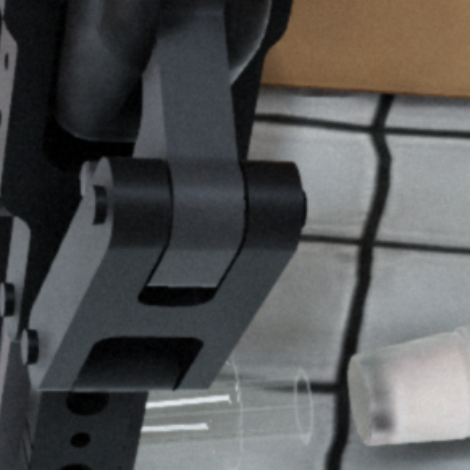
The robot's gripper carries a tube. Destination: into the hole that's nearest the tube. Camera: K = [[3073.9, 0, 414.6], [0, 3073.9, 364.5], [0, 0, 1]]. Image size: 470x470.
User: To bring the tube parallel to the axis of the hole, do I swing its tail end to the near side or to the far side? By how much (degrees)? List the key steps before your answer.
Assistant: If it were straight, the tube would be seen about 79° from end-on
It's seen about 77° from end-on
Its tail end leans 79 - 77 = 2° to the near side, so its leading end points to the far side
So: far side, 2°

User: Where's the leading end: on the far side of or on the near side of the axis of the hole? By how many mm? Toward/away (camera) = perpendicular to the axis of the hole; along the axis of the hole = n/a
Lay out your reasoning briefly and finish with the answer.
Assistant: Leading end at [303, 405], hole at [359, 400]
Gap along the axis ≈ 10.0 mm
Pushed straight in, it lands at [364, 395]
Its miss has a component of 5.7 px to the near side
Scale that way ≈ 1.35 px/mm
Offset = 5.7 / 1.35 = 4.2 mm
So: near side, 4.2 mm
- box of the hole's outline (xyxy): [348, 360, 369, 440]
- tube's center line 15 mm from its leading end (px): [211, 412]
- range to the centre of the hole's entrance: 49.7 cm
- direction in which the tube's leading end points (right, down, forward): [0.96, -0.07, 0.26]
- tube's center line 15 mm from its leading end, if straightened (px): [211, 420]
